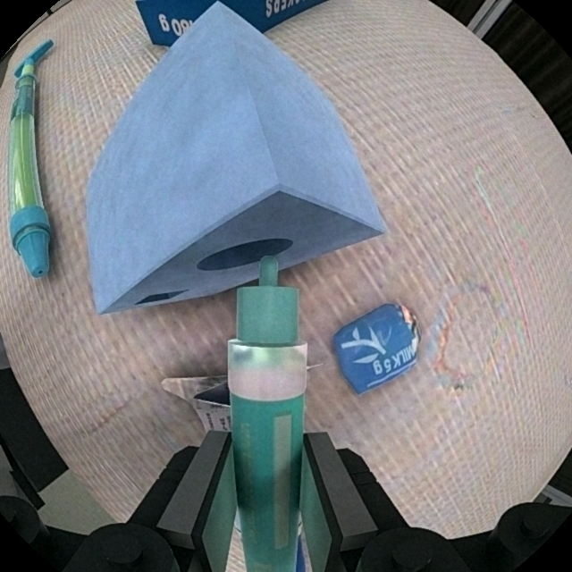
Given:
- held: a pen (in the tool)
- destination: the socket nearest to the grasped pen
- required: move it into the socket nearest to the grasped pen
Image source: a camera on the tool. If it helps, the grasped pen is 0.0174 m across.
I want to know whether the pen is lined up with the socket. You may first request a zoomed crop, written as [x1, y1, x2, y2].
[90, 140, 440, 490]
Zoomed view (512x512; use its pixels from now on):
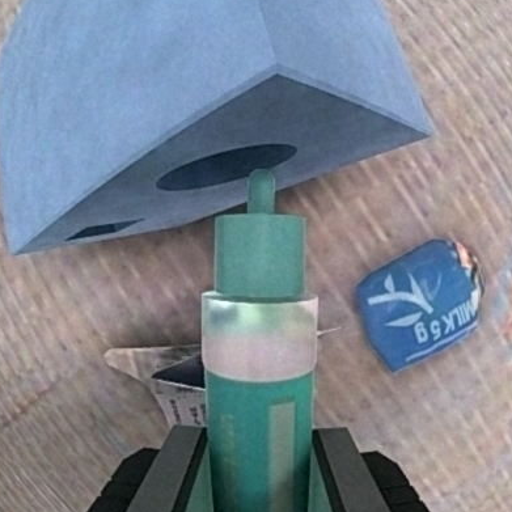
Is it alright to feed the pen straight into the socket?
Not yet. Swing the pen's back end 16° right, pivoting on its leading end. Move the pen 5.2 mm left. Then guide it straight in.
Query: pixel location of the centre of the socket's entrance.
(226, 169)
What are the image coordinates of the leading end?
(261, 168)
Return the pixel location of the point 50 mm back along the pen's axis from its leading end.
(260, 469)
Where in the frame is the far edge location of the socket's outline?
(232, 181)
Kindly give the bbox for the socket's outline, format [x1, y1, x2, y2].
[156, 143, 296, 190]
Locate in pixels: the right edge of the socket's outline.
(296, 151)
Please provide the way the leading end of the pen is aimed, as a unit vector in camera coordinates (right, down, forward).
[0.01, -0.99, 0.10]
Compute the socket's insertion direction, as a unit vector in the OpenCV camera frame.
[-0.26, -0.96, 0.05]
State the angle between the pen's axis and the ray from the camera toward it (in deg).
77°
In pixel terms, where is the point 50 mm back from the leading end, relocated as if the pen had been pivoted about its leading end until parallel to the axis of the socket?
(341, 453)
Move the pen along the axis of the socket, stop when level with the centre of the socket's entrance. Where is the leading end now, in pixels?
(259, 161)
